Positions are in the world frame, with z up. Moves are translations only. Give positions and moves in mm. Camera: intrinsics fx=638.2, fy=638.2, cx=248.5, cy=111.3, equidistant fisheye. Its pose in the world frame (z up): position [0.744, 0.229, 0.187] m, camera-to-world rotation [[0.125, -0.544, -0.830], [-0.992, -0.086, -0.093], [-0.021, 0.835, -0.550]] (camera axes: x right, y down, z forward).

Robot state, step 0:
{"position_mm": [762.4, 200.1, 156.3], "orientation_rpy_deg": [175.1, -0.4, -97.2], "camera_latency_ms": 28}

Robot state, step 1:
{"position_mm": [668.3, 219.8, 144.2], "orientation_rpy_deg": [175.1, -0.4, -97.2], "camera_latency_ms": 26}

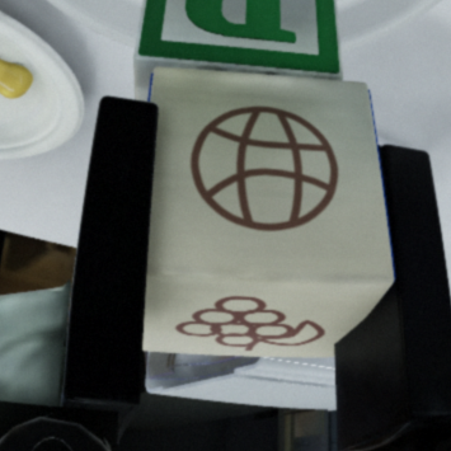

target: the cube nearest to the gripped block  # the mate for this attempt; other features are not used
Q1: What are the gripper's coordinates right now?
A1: [668.3, 219.8, 144.2]
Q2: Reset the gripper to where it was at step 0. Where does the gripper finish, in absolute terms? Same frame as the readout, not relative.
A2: [762.4, 200.1, 156.3]
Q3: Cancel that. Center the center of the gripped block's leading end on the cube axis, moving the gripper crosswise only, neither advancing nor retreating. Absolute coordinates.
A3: [666.2, 222.9, 144.2]
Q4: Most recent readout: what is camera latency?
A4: 26 ms
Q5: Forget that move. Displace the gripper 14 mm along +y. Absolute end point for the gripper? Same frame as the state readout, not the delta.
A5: [668.3, 233.8, 144.2]
